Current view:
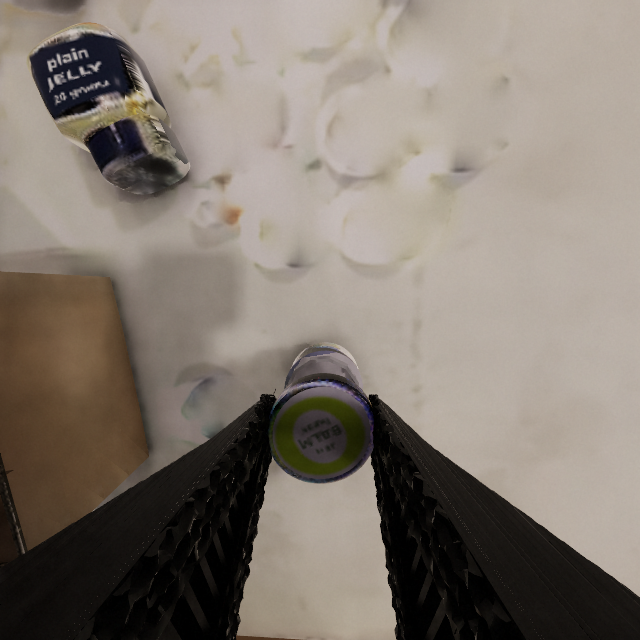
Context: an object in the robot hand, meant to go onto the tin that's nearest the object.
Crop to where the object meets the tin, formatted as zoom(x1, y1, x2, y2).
zoom(220, 300, 410, 490)
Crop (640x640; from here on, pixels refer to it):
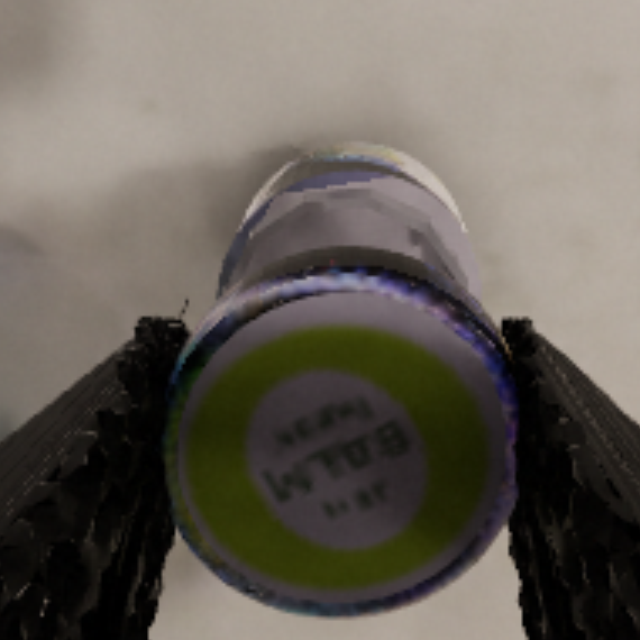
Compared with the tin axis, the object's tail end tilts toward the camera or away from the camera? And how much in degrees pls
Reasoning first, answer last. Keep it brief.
If it were straight, the object would be seen about 33° from end-on
It's seen about 32° from end-on
Its tail end leans 33 - 32 = 1° toward the camera, so its leading end points away from the camera
Final answer: toward, 1°
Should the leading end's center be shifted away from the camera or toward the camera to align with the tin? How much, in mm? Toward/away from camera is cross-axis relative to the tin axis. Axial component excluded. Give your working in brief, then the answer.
Leading end at x=341, y=417, tin at x=346, y=318
Gap along the axis ≈ 19.7 mm
Pushed straight on, it lands at x=345, y=334
Its miss has a component of 16.5 px away from the camera
Scale that way ≈ 6.67 px/mm
Offset = 16.5 / 6.67 = 2.5 mm
Final answer: toward, 2.5 mm
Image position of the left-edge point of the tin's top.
x=221, y=311
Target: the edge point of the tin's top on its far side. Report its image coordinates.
x=341, y=434
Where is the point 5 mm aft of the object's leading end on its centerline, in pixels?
x=340, y=443
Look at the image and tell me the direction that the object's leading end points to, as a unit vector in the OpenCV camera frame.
[0.03, -0.12, 0.99]
